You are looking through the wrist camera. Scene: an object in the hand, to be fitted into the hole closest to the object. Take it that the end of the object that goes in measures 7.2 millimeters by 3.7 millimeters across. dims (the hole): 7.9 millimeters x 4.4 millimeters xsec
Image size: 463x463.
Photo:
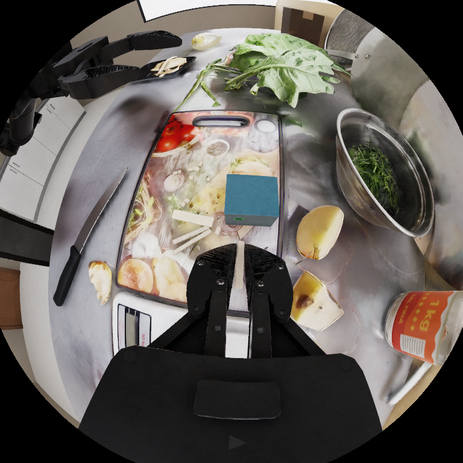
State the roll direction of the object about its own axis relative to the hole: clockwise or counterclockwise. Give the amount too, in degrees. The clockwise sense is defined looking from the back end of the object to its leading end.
Can't tell exactly from this view: probably between 74 degrees clockwise and 11 degrees clockwise. A closer look or another angle would help.
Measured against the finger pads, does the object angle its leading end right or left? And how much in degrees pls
0 degrees
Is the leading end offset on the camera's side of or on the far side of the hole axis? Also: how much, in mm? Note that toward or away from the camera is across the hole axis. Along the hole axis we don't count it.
Can't tell exactly from this view: probably between 3 mm to the camera's side and 11 mm to the far side. I'd look again from closer, or from another side.
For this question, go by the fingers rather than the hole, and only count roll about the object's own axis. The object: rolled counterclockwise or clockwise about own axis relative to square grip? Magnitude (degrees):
Can't tell exactly from this view: probably between 75 degrees clockwise and 12 degrees clockwise. A closer look or another angle would help.
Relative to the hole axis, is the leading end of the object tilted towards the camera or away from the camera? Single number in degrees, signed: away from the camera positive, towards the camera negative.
1
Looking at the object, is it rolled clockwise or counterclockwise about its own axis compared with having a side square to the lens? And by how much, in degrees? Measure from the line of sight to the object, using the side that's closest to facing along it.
Can't tell exactly from this view: somewhere between 45 degrees clockwise and 18 degrees counterclockwise. I'd look again from closer, or from another side.
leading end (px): [240, 241]
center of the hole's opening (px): [238, 219]
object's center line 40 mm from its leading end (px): [238, 282]
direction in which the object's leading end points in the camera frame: [0.06, -0.97, 0.25]
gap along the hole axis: 23 mm
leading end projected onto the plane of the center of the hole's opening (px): [241, 219]
